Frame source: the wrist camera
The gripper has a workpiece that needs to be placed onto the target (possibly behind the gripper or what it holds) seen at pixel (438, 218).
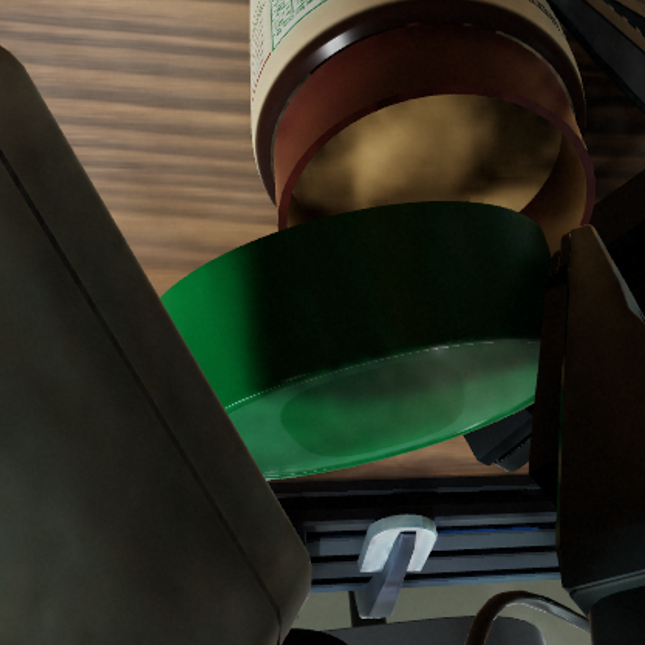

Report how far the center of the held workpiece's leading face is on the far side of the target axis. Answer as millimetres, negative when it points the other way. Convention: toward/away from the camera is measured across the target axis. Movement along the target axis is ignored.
-6.0
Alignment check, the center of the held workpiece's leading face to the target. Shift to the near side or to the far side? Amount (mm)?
6.0 mm to the far side
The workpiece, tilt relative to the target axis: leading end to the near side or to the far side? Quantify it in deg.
22 deg to the near side
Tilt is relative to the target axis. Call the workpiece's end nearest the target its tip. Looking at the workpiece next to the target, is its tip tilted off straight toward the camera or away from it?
Its tip is tilted off toward the camera.
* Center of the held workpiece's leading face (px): x=349, y=301
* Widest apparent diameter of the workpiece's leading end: 415 px
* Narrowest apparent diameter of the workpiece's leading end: 148 px
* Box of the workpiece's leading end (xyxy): [142, 200, 546, 375]
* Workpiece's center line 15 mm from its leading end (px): x=371, y=386
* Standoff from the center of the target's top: 22.1 mm
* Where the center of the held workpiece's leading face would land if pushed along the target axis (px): x=338, y=211
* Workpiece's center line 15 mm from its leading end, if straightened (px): x=358, y=372
